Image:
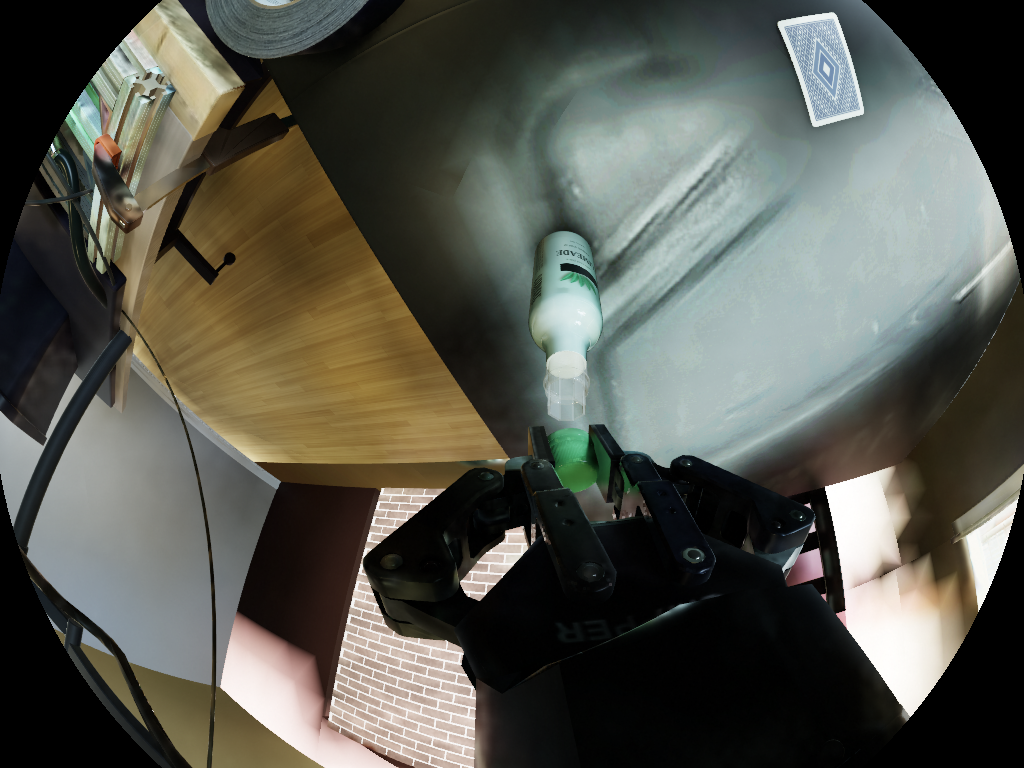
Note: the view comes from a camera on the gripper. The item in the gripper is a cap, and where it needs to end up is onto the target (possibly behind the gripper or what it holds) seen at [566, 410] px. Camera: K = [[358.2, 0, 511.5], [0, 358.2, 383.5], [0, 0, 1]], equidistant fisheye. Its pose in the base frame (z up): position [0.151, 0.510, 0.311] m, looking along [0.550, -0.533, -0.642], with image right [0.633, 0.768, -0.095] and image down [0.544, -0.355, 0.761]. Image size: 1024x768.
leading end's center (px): (566, 445)
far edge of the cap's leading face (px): (567, 462)
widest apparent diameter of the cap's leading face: 53 px
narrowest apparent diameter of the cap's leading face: 34 px
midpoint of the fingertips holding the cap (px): (565, 443)
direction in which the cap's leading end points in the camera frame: [-0.06, -0.62, 0.78]
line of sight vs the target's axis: 53.7°
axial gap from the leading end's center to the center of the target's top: 21.5 mm
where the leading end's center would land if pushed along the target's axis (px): (566, 409)
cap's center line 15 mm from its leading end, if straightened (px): (566, 474)

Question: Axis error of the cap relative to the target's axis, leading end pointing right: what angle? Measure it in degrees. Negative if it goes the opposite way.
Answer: -10.1

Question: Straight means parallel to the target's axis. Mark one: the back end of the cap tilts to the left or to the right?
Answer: right

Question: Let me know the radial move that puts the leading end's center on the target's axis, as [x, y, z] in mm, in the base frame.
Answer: [0.3, -0.3, 0.0]

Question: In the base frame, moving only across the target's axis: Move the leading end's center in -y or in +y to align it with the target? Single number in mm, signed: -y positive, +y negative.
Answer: 0.3

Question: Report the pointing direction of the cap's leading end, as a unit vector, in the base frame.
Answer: [0.05, -0.24, -0.97]

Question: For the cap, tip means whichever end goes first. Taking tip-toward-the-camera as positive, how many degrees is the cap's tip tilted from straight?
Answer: -10.3 degrees

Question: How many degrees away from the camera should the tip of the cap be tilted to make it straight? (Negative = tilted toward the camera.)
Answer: -10.3°
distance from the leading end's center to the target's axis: 0.4 mm
